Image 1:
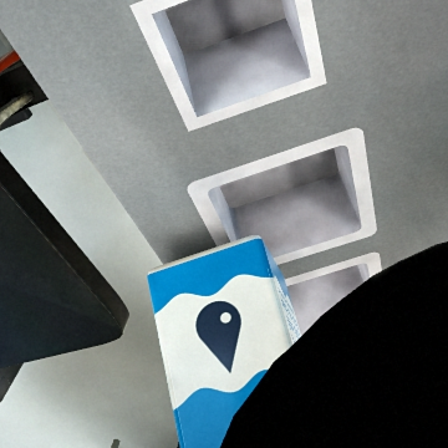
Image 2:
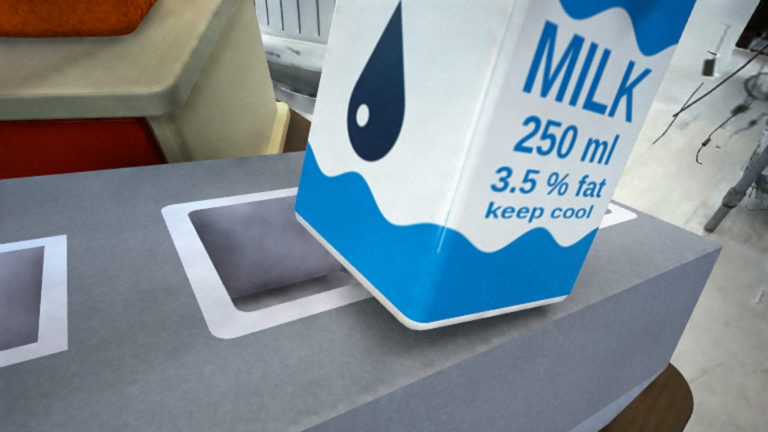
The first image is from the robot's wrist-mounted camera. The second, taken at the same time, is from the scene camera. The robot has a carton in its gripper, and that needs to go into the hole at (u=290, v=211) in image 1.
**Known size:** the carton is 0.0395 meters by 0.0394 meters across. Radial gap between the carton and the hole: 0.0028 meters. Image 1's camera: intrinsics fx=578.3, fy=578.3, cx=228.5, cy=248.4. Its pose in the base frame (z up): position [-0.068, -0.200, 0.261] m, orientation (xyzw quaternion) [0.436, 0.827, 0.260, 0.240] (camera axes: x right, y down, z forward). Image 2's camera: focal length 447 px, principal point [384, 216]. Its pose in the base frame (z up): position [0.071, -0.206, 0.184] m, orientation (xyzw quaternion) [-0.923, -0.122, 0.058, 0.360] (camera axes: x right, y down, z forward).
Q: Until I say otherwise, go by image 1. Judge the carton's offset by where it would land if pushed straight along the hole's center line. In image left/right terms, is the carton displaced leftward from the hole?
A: Yes

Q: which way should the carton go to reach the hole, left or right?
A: right

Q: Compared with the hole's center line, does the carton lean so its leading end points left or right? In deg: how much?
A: left, 1 degree

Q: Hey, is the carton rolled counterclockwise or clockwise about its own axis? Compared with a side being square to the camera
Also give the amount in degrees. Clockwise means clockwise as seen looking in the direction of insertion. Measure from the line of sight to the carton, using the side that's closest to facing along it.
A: counterclockwise, 11 degrees

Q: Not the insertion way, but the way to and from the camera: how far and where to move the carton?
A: 13.4 mm closer to the camera

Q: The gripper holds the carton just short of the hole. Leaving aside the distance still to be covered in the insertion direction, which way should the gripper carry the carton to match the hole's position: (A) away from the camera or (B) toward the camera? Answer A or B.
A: B

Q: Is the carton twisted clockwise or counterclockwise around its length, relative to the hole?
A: counterclockwise

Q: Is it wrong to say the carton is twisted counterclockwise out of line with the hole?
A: No

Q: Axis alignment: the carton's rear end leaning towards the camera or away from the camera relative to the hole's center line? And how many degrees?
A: away, 11 degrees

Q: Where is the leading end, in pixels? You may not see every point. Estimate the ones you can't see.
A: [217, 270]

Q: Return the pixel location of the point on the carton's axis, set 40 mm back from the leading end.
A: [245, 382]

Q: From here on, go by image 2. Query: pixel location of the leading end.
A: [425, 262]

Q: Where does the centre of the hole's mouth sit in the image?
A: [308, 233]

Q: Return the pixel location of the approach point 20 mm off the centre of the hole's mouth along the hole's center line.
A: [309, 150]

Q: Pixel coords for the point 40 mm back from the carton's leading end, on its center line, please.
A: [493, 42]

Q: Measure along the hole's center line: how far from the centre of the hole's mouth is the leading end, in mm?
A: 6.3 mm

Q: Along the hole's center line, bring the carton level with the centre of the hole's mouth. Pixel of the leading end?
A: [421, 289]

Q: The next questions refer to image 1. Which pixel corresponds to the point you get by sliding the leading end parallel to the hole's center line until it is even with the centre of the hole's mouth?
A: [214, 255]

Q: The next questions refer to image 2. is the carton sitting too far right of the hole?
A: yes

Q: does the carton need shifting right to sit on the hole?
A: no
